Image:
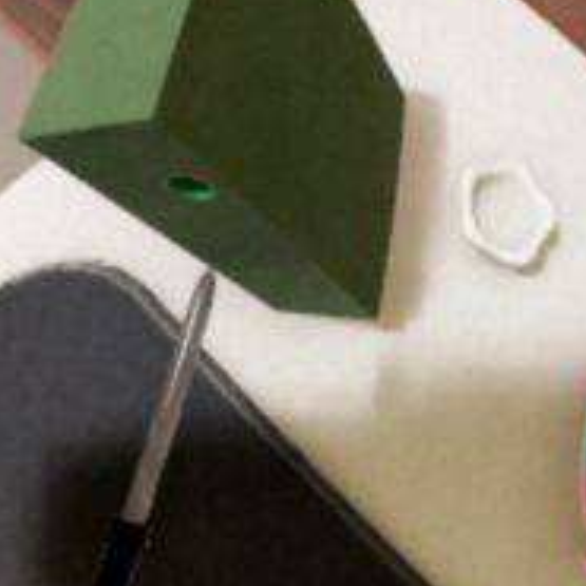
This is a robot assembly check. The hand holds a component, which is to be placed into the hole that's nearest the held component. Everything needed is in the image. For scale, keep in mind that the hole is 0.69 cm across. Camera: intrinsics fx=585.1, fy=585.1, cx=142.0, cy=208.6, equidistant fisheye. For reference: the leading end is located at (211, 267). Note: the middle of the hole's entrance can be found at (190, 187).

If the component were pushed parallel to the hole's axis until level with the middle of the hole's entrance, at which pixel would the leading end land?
(227, 207)

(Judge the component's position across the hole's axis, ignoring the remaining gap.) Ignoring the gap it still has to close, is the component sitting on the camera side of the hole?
No

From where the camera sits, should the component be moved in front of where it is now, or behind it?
in front

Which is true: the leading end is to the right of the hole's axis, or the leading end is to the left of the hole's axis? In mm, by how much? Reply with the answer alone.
Right, 5.7 mm

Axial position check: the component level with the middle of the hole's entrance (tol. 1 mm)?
No

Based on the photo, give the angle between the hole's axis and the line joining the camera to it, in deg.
68°

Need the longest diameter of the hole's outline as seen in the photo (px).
50 px

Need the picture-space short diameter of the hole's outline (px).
19 px

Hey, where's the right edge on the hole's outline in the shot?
(214, 194)

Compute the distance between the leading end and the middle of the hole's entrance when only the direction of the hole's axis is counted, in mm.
9.2 mm
